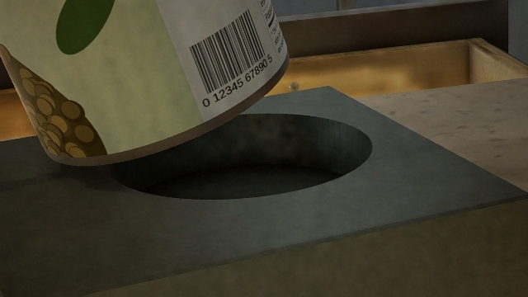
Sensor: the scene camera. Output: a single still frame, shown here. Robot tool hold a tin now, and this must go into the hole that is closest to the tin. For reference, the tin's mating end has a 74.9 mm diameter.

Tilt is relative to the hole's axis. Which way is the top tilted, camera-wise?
Toward the camera.
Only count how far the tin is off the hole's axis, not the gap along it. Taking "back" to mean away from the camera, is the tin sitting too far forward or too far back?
too far back
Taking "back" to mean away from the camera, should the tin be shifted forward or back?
forward
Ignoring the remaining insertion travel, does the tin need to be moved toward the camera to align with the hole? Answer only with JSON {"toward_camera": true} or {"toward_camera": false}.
{"toward_camera": true}
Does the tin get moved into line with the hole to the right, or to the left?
right
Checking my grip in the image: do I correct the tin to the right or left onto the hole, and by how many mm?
Right, 19 mm
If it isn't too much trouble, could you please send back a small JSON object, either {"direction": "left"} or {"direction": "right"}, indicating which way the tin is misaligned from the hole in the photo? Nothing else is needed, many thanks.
{"direction": "left"}
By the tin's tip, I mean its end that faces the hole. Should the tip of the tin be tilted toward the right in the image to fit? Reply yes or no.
no
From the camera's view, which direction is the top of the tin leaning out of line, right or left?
Left
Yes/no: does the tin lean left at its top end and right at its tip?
yes
